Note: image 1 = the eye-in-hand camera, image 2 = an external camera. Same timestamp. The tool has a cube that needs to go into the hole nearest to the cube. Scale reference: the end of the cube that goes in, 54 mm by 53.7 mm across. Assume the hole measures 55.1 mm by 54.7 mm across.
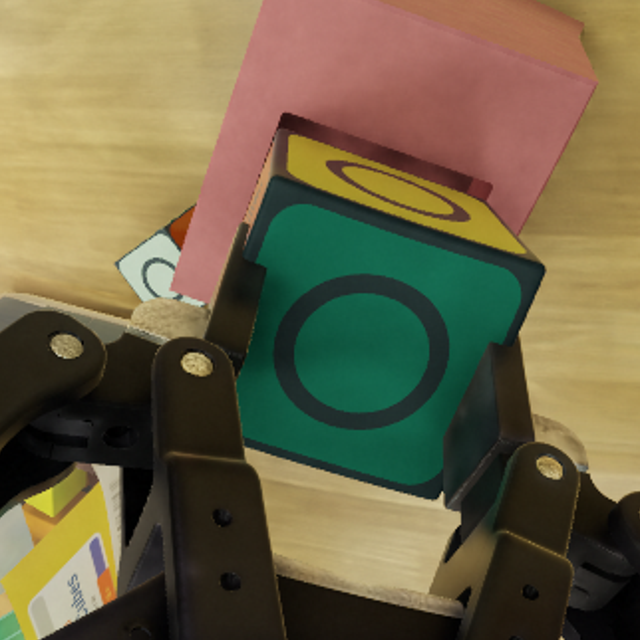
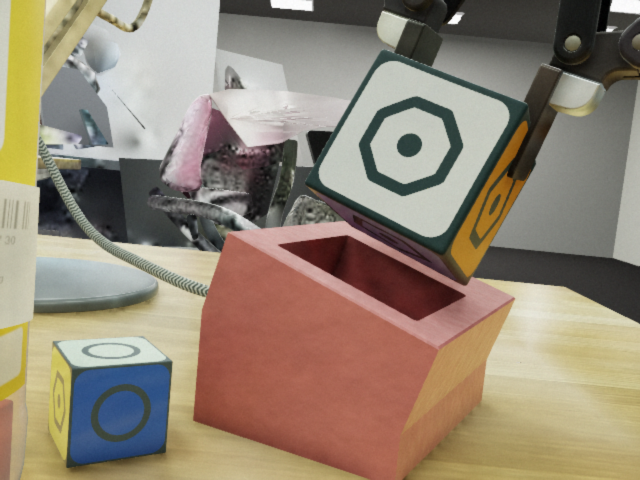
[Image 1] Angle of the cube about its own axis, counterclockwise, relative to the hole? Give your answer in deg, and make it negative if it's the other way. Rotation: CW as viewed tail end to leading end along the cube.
-1
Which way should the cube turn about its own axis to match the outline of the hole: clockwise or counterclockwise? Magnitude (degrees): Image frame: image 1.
Counterclockwise, 1°
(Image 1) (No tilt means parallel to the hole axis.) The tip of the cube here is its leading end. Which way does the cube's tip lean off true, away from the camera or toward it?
Away
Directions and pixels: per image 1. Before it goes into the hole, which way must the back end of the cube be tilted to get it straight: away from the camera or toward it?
The back end must be tilted 19° away from the camera.
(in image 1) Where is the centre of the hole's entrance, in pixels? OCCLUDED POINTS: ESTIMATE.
(352, 235)
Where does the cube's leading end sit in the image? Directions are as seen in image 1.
(345, 264)
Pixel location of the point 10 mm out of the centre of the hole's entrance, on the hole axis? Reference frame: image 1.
(349, 258)
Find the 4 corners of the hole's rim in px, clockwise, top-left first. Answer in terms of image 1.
(282, 110), (495, 184), (412, 342), (221, 278)
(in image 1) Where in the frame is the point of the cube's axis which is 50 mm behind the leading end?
(360, 343)
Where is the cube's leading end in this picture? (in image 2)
(388, 238)
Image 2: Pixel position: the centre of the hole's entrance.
(376, 271)
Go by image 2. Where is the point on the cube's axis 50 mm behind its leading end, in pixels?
(458, 117)
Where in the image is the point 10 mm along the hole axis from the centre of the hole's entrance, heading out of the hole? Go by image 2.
(387, 246)
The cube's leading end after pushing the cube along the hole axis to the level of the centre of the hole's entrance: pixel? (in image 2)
(375, 270)
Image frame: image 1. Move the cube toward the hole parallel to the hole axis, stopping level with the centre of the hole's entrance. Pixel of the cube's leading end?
(350, 235)
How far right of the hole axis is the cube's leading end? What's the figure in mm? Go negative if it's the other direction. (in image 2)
-0.5
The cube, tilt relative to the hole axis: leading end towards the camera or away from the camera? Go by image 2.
Towards
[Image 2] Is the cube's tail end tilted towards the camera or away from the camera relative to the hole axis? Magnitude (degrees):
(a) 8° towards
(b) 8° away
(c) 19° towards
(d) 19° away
d
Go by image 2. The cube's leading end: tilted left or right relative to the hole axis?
Left
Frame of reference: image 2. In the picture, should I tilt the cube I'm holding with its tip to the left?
No
